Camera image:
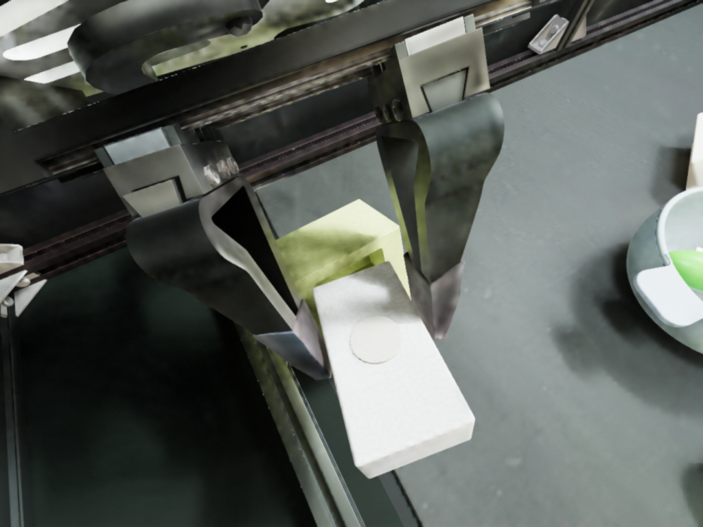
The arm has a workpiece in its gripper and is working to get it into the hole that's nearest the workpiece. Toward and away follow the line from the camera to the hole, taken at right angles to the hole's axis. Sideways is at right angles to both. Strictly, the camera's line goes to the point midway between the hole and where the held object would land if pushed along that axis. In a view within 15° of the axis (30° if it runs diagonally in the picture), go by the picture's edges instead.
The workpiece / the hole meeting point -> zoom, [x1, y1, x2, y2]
[200, 167, 560, 527]
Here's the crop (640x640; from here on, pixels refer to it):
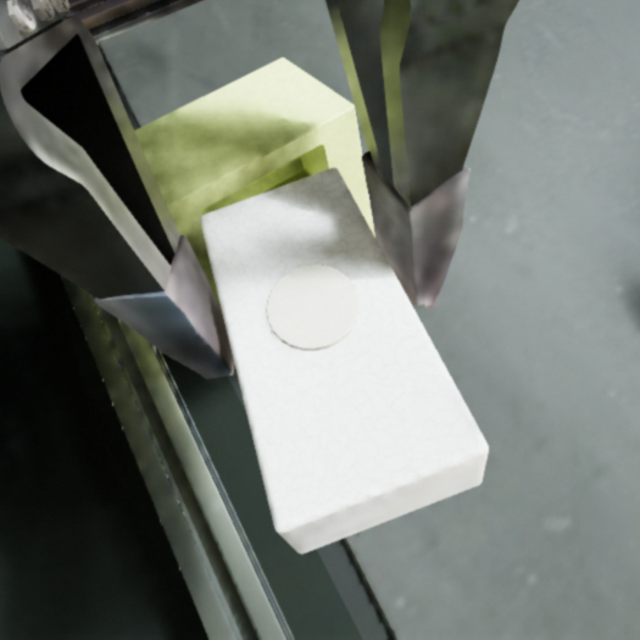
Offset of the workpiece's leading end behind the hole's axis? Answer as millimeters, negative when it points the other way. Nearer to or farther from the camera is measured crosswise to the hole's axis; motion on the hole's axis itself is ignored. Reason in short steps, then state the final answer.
Leading end at [276, 214], hole at [273, 204]
Gap along the axis ≈ 6.0 mm
Pushed straight in, it lands at [265, 202]
Its miss has a component of 7.0 px toward the viewer
Scale that way ≈ 2.63 px/mm
Offset = 7.0 / 2.63 = 2.7 mm
Answer: -2.7
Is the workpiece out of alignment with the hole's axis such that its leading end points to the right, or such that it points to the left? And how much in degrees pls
15° right
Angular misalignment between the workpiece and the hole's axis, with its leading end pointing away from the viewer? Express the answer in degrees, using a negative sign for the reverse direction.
-1
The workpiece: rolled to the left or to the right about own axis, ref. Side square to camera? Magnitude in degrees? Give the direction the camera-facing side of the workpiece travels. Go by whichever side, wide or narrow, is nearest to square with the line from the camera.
2° right
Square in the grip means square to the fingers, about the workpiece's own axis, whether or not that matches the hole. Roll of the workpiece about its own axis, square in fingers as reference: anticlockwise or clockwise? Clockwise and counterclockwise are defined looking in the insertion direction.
clockwise
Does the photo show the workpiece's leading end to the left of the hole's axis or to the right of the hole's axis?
left
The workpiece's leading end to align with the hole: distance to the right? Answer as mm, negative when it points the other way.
1.2
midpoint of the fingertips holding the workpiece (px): [316, 324]
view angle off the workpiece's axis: 49°
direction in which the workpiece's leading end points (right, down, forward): [-0.26, -0.65, 0.71]
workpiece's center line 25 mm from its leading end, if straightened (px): [329, 274]
